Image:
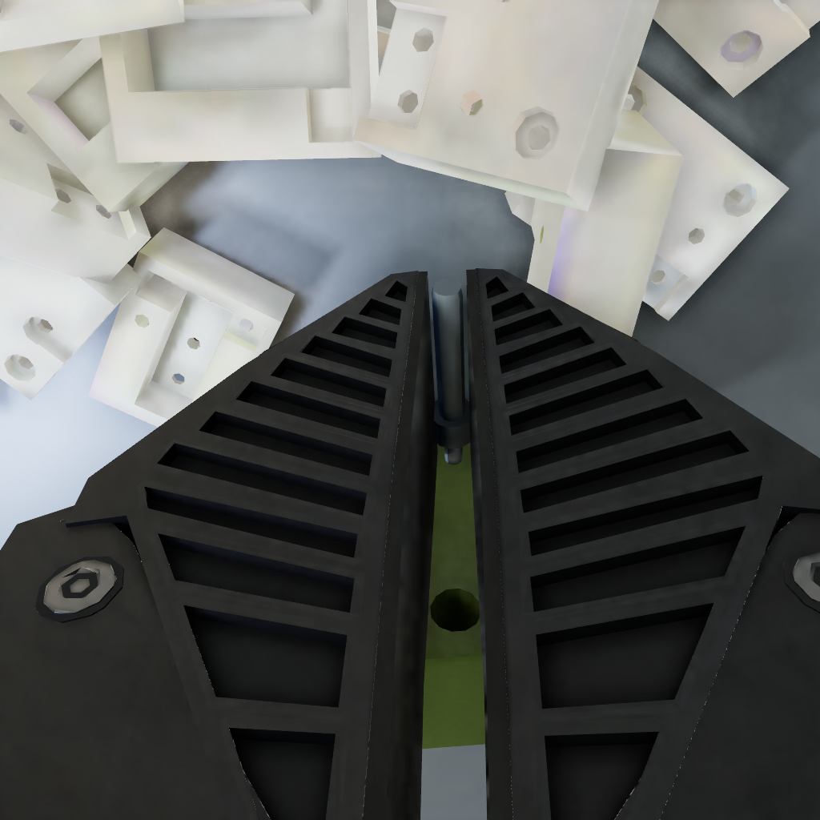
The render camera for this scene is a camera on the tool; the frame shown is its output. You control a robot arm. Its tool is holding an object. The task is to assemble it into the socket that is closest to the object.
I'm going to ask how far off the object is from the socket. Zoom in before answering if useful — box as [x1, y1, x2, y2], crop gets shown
[210, 150, 690, 630]
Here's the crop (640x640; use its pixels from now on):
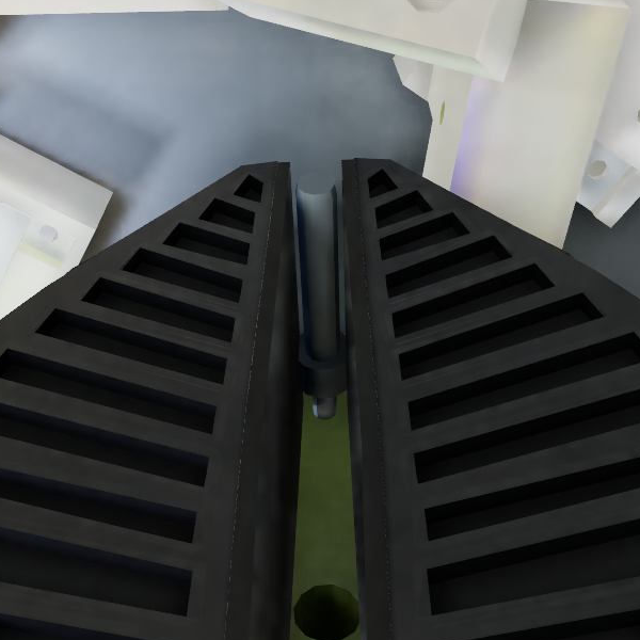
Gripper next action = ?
Swing the object's back end 9° away from the viewer, pivoting on its leading end. Move the object 6 mm toward the viewer. Then slide it straight in.
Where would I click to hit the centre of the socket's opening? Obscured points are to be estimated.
[327, 612]
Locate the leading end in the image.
[324, 409]
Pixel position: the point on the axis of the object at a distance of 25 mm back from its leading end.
[318, 213]
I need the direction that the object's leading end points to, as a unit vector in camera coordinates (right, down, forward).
[0.06, 0.72, 0.69]
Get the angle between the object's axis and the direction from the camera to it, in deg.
42°
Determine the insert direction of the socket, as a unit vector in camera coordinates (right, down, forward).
[0.03, 0.82, 0.57]
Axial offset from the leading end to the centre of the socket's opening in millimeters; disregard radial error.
24 mm
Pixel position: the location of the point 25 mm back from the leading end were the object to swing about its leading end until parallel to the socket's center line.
[325, 188]
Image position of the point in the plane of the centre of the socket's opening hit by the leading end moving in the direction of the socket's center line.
[324, 568]
